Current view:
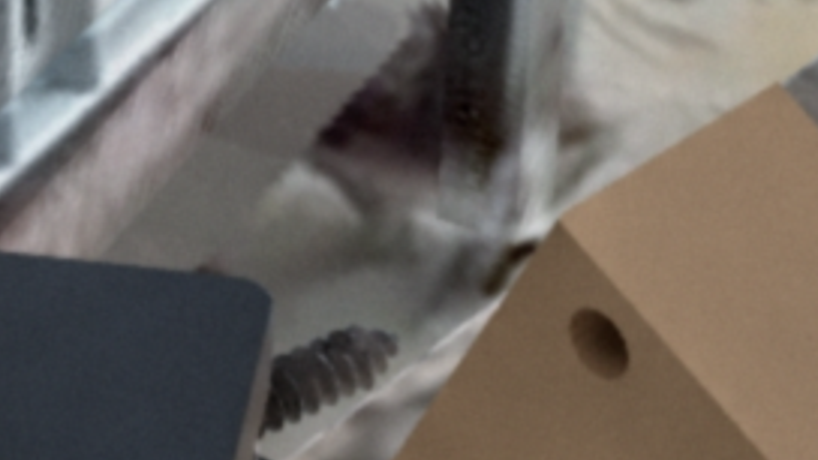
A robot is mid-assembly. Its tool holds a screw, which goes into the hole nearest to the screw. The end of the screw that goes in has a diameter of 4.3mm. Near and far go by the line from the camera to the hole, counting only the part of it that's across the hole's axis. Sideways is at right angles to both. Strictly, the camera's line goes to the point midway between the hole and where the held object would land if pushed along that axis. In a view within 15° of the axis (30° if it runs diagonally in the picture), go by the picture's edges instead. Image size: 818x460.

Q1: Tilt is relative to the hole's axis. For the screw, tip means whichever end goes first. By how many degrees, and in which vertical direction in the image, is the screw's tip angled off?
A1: 7° down

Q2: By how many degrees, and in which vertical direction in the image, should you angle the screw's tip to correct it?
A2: 7° up

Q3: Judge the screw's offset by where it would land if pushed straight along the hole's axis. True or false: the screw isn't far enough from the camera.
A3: True

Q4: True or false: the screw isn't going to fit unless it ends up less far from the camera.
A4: False

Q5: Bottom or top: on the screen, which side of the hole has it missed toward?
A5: top

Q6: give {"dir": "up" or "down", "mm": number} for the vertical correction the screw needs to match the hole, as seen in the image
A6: {"dir": "down", "mm": 7.0}

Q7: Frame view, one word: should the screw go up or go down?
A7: down

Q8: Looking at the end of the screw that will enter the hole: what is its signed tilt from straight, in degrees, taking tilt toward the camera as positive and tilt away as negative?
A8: 4°

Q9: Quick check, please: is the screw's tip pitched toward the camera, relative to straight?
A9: Yes
